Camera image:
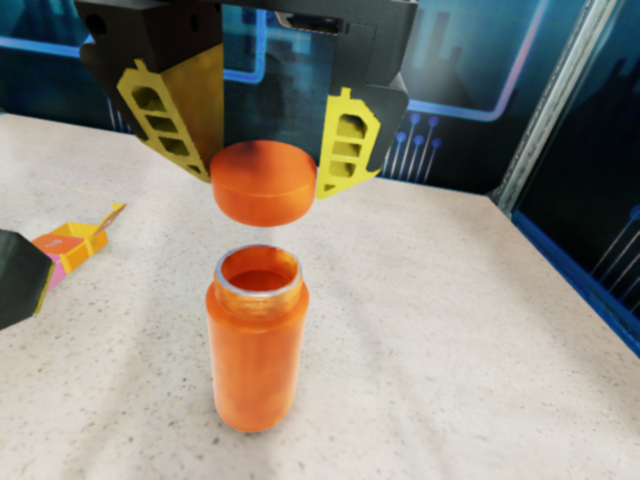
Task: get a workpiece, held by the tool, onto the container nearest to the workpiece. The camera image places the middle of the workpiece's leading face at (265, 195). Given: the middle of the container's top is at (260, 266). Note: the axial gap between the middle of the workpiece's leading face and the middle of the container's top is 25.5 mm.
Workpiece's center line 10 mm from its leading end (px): (265, 178)
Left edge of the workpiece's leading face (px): (216, 194)
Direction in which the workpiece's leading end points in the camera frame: [-0.11, 0.71, 0.70]
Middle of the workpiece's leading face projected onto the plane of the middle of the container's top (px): (264, 237)
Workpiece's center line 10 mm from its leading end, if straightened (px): (266, 176)
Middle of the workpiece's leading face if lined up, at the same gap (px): (261, 220)
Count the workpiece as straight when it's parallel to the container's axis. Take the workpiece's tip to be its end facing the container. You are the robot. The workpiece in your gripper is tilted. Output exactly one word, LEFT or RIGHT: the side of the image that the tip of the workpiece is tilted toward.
RIGHT
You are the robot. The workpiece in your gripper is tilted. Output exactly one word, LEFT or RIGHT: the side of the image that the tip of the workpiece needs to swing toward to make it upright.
LEFT
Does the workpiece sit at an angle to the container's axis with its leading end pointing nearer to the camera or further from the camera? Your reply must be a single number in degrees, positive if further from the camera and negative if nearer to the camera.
13.2
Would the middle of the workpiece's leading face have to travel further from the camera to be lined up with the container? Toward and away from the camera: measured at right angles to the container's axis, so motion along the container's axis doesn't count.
No
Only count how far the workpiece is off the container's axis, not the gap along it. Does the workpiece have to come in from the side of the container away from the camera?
Yes
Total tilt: 13.4 deg
